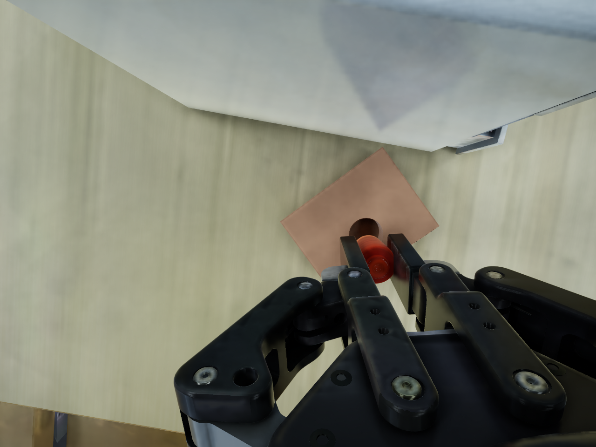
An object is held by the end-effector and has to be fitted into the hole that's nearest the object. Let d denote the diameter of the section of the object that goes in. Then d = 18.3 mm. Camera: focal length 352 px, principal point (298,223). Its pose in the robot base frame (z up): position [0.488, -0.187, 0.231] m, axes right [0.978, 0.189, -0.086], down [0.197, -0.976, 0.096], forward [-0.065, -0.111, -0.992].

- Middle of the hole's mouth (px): (366,235)
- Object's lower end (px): (367,249)
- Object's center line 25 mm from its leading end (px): (376,266)
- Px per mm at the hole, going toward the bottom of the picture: 1.8
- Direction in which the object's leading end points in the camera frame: [0.02, -0.24, 0.97]
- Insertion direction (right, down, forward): [0.09, -0.10, 0.99]
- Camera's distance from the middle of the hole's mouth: 19.9 cm
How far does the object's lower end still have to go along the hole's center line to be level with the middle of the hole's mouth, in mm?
Hard to tell when looking along the axis: probably 0 to 15 mm. A look from the side would settle it.
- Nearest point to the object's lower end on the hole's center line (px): (368,237)
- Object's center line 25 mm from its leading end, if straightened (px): (373,258)
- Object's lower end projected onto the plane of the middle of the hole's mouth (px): (365,246)
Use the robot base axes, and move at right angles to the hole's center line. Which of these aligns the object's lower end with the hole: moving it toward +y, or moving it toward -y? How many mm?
+y, 6.1 mm
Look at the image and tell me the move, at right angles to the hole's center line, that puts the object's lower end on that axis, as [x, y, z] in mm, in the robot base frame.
[-1.1, 6.1, 0.0]
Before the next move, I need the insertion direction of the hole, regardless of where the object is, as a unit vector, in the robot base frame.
[0.00, 0.00, -1.00]
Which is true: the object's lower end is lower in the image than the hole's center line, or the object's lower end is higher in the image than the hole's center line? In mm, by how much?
Lower, 6.2 mm
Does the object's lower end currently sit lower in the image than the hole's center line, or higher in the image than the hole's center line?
Lower
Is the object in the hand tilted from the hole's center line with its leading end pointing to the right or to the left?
Left
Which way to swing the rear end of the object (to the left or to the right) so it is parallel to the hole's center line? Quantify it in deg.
Left, 4°
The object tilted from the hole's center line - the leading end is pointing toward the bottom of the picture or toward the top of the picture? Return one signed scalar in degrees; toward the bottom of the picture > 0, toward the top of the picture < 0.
-8
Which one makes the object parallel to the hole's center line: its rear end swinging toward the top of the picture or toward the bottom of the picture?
Up
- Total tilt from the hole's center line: 9°
